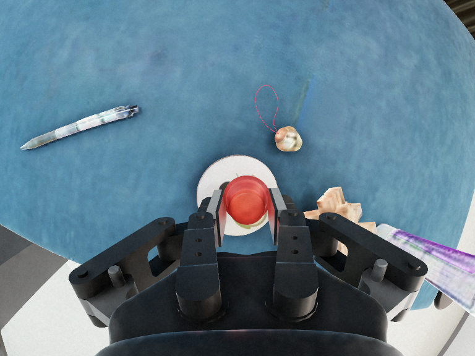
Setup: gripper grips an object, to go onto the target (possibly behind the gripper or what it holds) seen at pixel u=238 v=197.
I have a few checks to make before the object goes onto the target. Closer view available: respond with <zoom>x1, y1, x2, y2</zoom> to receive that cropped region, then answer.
<zoom>170, 90, 340, 260</zoom>
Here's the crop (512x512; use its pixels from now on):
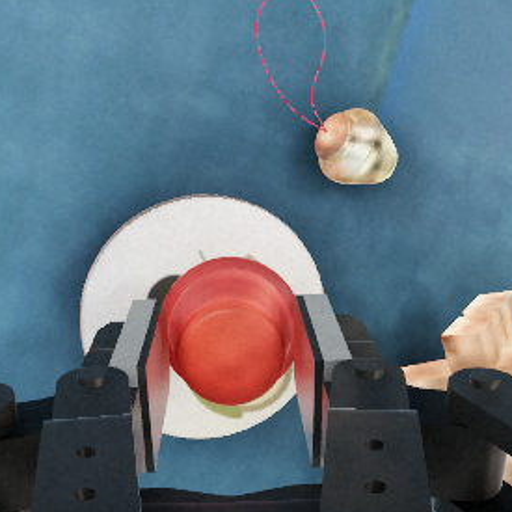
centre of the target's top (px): x=206, y=322
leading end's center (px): x=230, y=326
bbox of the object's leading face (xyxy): [159, 256, 301, 394]
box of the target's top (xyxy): [81, 196, 326, 438]
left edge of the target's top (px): x=80, y=325
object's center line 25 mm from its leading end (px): x=230, y=354
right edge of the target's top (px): x=326, y=317
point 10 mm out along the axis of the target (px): x=213, y=329
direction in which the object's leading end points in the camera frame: [0.04, -0.14, 0.99]
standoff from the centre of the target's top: 34 mm
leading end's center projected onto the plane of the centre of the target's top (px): x=206, y=301
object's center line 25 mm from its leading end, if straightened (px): x=255, y=353
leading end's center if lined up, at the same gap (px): x=231, y=351

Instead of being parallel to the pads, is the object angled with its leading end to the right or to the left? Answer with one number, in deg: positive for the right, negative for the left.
0

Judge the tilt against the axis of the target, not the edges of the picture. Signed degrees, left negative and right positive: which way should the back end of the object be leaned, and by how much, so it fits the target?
+11°

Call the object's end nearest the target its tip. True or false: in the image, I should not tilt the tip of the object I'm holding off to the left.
False

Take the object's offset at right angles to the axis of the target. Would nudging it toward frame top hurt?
Yes

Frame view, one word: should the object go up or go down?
down

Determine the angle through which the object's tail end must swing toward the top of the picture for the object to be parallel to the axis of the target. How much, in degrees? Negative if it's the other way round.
0

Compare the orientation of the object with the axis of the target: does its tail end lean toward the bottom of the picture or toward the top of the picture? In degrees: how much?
0°
